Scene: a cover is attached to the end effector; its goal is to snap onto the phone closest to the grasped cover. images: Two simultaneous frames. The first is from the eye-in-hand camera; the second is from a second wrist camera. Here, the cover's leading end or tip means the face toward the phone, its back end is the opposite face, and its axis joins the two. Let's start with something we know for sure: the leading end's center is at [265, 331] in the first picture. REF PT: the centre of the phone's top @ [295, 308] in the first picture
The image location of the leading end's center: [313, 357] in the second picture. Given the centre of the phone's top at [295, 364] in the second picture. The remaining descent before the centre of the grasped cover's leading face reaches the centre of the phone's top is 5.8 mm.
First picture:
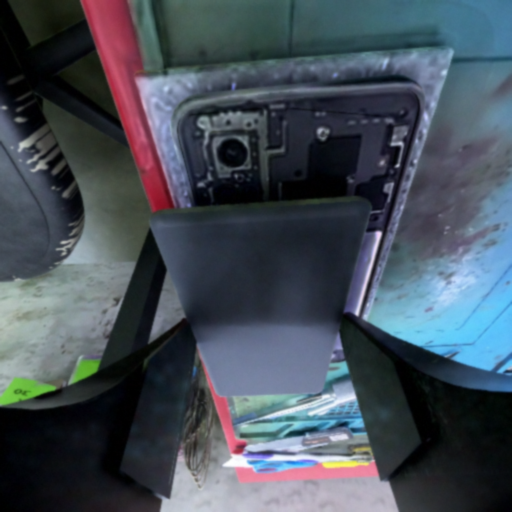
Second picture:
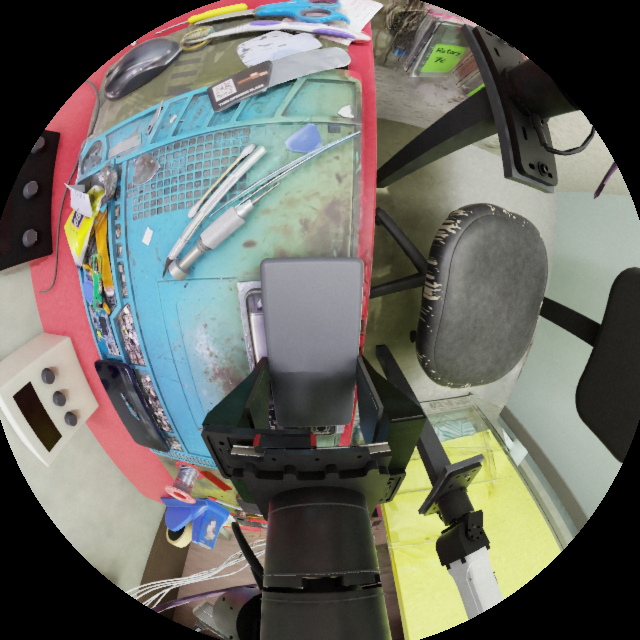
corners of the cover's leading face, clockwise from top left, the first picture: [142, 207], [375, 194], [322, 389], [216, 393]
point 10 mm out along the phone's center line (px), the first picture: [298, 326]
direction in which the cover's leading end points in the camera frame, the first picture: [-0.02, -0.71, 0.71]
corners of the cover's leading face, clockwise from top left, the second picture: [259, 258], [363, 257], [351, 424], [277, 426]
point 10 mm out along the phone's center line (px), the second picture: [294, 371]
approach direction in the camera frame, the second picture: [-0.03, -0.37, 0.93]
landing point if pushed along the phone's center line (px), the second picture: [313, 353]
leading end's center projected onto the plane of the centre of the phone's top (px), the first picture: [264, 322]
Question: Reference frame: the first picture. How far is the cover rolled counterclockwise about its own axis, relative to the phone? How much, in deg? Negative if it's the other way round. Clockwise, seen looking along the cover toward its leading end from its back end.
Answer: -1
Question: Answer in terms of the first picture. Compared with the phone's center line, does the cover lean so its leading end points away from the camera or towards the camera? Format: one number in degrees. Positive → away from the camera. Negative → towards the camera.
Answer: -1
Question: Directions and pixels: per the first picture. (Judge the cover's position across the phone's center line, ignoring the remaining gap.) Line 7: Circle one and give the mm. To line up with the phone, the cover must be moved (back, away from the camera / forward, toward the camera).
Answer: Forward, toward the camera, 8.9 mm
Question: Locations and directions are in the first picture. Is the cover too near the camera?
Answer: No
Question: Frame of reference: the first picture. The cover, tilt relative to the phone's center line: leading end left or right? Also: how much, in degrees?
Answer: right, 1 degree
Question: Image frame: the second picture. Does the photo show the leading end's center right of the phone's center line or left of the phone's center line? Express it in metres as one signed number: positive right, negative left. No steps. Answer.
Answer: 0.0143
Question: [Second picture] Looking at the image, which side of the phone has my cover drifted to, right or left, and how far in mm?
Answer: Right, 14.3 mm
